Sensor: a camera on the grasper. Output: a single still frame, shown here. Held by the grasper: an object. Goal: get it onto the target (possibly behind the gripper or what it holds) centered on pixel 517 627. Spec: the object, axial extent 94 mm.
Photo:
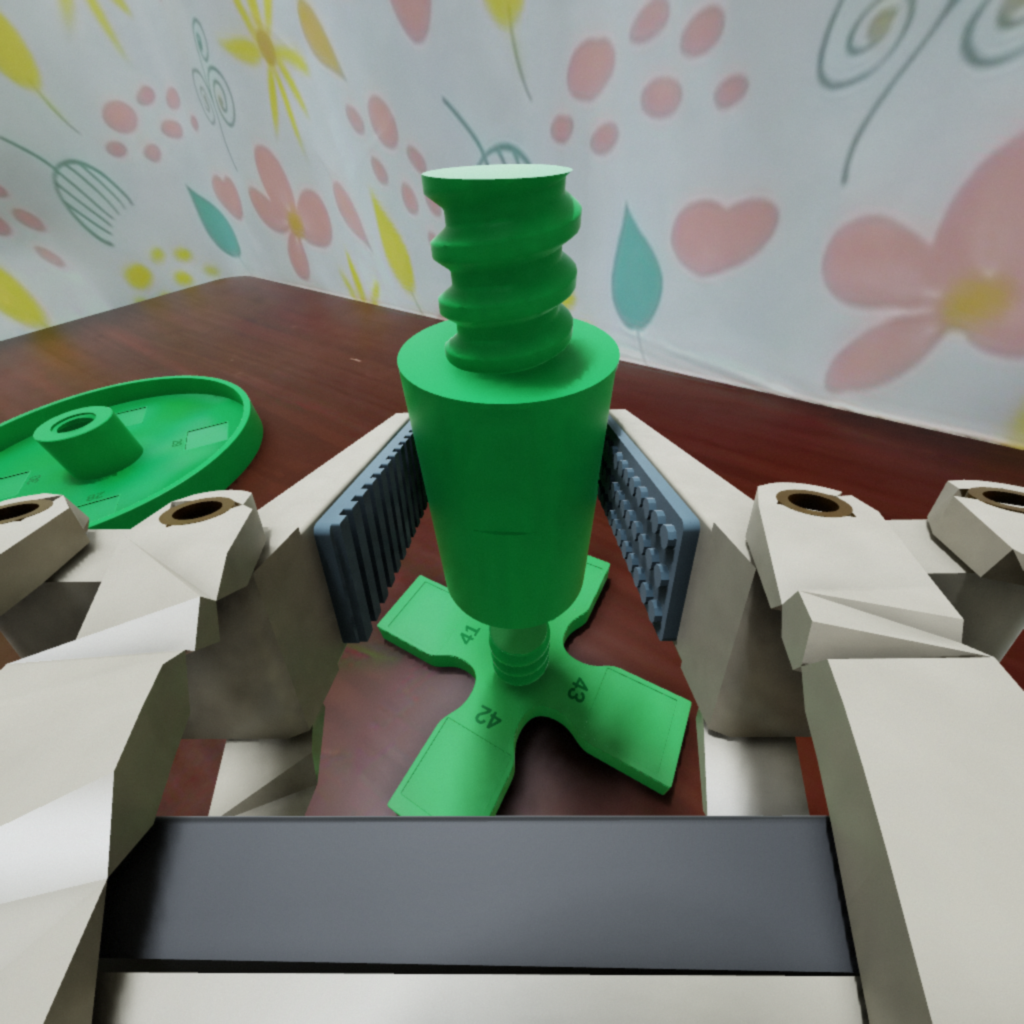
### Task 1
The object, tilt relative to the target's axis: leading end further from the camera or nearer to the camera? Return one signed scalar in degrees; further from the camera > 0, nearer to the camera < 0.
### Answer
-1
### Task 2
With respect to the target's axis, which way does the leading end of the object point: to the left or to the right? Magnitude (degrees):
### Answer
1° left
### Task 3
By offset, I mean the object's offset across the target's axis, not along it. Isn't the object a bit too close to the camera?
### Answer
Yes
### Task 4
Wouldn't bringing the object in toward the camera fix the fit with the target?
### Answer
No
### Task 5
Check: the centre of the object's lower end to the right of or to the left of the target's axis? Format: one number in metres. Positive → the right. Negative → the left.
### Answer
0.0002
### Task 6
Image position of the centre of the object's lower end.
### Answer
(514, 567)
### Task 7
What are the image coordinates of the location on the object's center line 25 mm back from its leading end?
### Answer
(512, 507)
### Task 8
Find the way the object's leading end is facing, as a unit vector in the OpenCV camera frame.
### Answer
[0.02, 0.72, 0.69]
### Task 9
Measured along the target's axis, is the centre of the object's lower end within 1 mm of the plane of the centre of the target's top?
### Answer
no
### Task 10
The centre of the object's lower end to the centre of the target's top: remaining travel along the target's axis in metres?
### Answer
0.0389 m
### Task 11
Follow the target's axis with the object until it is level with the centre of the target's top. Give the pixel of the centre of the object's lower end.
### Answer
(518, 631)
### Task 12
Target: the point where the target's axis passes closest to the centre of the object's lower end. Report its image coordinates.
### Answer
(513, 562)
